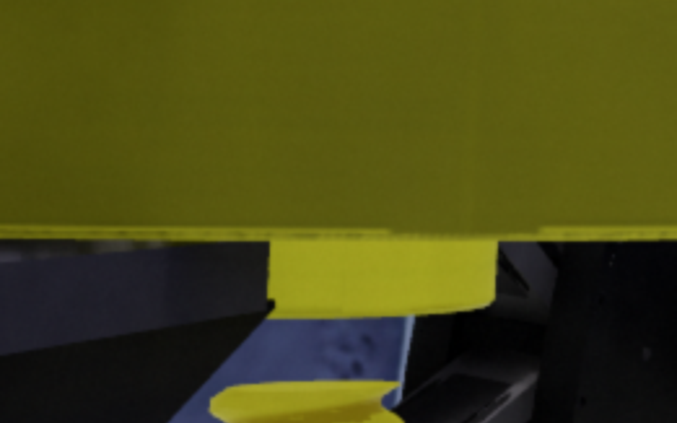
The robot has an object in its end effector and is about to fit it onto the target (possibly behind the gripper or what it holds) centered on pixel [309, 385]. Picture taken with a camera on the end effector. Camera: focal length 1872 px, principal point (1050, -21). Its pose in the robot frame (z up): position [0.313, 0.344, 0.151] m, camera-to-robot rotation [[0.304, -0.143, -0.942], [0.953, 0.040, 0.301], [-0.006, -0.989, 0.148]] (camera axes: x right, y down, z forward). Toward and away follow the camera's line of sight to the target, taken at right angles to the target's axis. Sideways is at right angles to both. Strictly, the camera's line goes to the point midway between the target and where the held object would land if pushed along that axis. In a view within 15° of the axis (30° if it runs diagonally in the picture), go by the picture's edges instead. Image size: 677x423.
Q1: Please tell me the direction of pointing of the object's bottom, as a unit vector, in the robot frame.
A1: [-0.06, -0.01, -1.00]

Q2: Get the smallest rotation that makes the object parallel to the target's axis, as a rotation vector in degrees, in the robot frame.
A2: [0, -4, 0]

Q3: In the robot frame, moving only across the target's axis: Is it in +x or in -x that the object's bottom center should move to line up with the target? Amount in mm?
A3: Hard to tell from this view: probably between 4.0 mm -x and 11.0 mm +x. A closer look or another angle would help.

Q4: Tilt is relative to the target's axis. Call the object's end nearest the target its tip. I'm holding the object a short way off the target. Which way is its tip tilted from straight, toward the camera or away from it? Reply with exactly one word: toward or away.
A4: away

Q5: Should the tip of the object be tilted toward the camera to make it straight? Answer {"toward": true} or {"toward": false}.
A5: {"toward": true}

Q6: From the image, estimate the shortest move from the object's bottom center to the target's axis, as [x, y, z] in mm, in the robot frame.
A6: [7.6, -0.5, 0.0]

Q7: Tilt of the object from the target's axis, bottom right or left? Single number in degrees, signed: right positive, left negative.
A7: 0

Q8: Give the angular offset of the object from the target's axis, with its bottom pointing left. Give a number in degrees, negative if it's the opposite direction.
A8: 0

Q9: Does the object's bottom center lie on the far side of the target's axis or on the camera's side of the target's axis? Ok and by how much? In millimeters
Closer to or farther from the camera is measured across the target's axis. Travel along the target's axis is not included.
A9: Unclear from this view: somewhere between 2.0 mm to the far side and 24.0 mm to the far side. I'd look again from closer, or from another side.
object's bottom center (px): (321, 303)
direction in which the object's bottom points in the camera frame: [-0.02, 1.00, -0.09]
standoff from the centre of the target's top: 9.6 mm
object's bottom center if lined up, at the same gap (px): (313, 305)
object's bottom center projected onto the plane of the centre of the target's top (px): (317, 382)
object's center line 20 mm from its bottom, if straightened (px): (330, 142)
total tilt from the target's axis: 4°
